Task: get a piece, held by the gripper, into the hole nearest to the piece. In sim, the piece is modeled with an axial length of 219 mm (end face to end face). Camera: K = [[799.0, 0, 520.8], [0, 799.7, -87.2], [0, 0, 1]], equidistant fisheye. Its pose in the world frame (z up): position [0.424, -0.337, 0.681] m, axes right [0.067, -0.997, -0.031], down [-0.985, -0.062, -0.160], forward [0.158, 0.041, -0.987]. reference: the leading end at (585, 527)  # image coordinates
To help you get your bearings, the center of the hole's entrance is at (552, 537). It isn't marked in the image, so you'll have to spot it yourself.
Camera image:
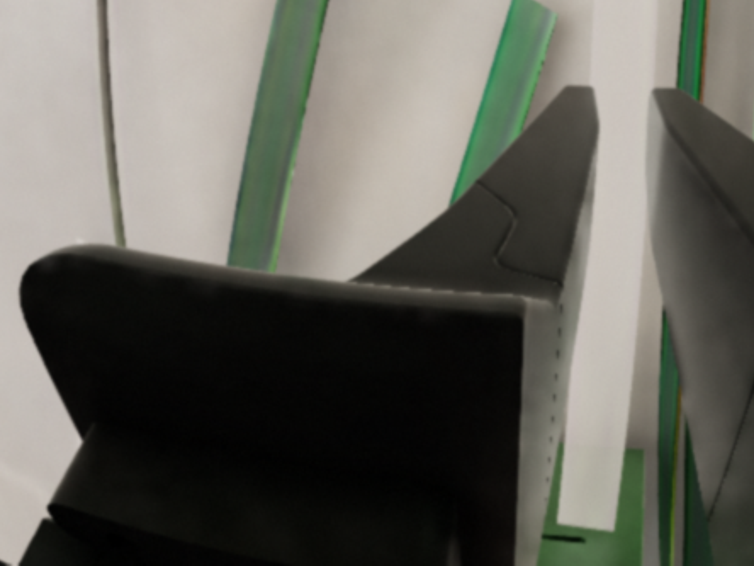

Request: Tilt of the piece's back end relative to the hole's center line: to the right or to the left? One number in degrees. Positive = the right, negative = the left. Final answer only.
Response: +1
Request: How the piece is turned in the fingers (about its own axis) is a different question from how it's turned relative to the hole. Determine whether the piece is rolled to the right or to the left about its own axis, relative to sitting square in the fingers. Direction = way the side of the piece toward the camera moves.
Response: Left
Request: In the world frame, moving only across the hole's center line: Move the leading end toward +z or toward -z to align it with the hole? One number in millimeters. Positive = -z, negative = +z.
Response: -2.1
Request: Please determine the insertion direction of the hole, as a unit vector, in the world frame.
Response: [-1.00, 0.00, 0.00]
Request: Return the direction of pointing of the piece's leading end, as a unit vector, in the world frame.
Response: [-1.00, 0.01, -0.03]
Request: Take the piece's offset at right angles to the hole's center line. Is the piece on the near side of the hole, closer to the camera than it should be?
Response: No
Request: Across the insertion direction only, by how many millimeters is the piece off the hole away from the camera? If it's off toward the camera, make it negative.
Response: +2.5 mm
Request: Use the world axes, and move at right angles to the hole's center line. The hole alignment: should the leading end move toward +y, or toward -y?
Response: +y
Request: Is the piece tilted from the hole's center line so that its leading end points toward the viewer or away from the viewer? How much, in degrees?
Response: Away, 2°
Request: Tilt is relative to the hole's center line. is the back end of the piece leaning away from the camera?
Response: no
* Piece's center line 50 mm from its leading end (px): (620, 236)
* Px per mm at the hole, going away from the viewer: 3.5
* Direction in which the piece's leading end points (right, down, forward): [-0.08, 0.99, -0.13]
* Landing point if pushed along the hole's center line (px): (584, 531)
